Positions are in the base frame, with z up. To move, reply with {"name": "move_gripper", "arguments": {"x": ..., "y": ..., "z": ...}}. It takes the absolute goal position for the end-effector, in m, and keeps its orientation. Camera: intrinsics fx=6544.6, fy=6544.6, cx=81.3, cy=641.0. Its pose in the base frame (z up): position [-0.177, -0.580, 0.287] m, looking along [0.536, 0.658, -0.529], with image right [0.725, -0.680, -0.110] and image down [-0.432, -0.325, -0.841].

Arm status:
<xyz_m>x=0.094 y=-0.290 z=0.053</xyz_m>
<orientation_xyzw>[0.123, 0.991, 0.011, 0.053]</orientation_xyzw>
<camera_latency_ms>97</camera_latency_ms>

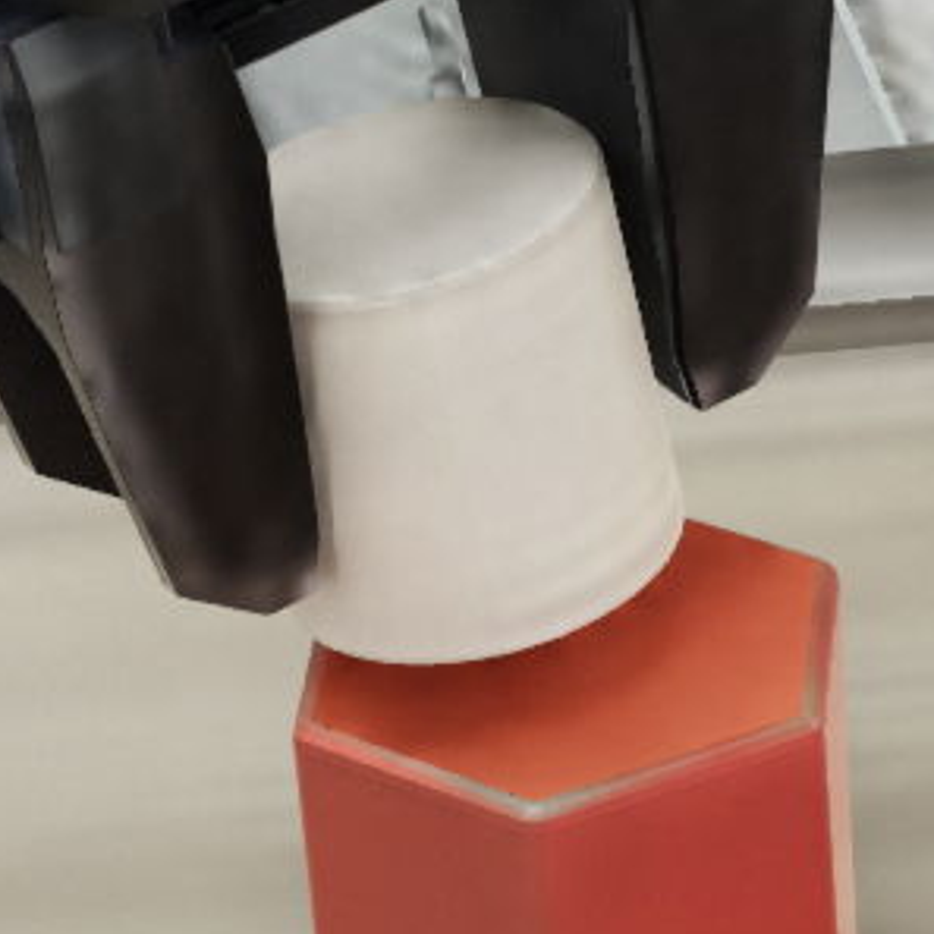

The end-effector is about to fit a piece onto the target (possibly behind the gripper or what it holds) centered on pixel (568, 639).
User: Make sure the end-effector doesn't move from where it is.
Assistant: {"name": "move_gripper", "arguments": {"x": 0.094, "y": -0.290, "z": 0.053}}
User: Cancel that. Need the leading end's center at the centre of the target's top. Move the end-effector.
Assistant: {"name": "move_gripper", "arguments": {"x": 0.096, "y": -0.296, "z": 0.048}}
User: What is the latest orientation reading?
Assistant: [0.123, 0.991, 0.011, 0.053]
